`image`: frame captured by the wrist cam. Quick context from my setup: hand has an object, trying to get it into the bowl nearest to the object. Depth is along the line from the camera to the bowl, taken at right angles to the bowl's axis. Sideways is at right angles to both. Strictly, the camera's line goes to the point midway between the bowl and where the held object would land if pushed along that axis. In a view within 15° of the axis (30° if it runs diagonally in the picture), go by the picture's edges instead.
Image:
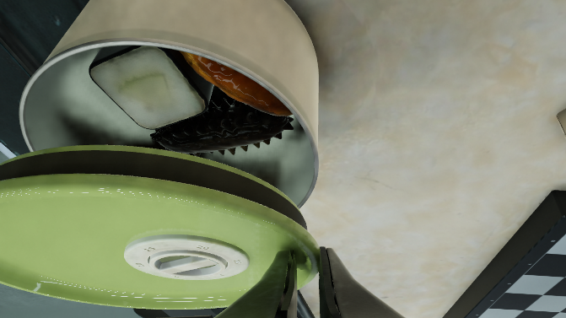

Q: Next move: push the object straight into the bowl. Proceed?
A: Not yet. Tilt the object's rear end 7° left and 7° toward the camera, pivoting on its leading end. Shift the object 0.6 mm toward the camera. Then guide it straight in.
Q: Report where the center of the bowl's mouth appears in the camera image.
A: (180, 163)
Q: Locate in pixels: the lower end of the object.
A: (159, 227)
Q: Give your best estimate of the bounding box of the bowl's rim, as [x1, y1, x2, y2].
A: [29, 45, 314, 234]
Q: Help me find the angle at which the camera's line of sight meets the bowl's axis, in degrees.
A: 52°
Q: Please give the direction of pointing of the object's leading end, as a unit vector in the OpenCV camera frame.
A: [-0.04, -0.86, 0.51]
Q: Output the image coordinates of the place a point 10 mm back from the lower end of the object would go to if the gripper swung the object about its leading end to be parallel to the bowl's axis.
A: (151, 252)
